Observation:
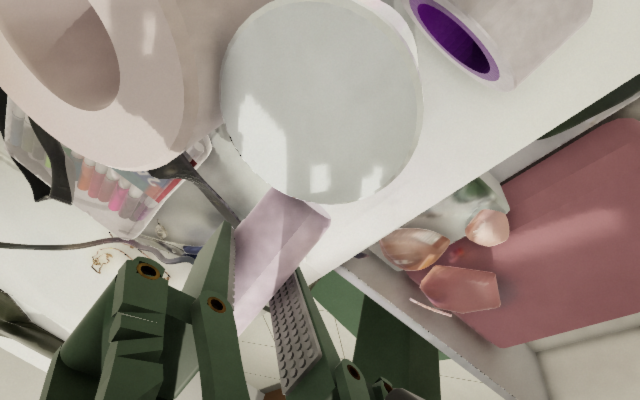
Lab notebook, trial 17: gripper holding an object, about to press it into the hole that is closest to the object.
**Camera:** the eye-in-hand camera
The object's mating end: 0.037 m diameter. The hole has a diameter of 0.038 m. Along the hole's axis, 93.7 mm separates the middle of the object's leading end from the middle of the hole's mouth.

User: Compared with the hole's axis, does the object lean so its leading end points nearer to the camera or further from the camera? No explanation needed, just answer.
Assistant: Further
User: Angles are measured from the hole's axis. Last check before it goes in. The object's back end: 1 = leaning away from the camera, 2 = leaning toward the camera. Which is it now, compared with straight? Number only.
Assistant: 2
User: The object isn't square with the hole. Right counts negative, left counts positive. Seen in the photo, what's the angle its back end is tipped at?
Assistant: -3°
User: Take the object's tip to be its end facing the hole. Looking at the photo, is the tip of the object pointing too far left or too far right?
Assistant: It's pointing too far left.
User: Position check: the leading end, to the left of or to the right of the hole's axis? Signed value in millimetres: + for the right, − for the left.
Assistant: -0.2
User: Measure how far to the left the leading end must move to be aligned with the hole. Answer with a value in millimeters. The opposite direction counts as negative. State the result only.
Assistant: -0.2
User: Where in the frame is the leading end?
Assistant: (307, 198)
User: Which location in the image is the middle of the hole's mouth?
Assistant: (452, 40)
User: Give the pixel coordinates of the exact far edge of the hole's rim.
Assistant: (444, 48)
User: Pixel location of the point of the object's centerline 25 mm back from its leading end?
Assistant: (277, 234)
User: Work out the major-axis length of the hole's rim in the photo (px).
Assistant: 97
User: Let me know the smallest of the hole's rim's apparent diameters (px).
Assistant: 27
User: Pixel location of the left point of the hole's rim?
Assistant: (417, 6)
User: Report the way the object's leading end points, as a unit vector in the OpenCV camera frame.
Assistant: [0.64, -0.76, -0.10]
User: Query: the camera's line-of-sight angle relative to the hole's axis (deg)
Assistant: 77
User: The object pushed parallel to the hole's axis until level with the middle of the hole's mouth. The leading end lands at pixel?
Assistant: (451, 40)
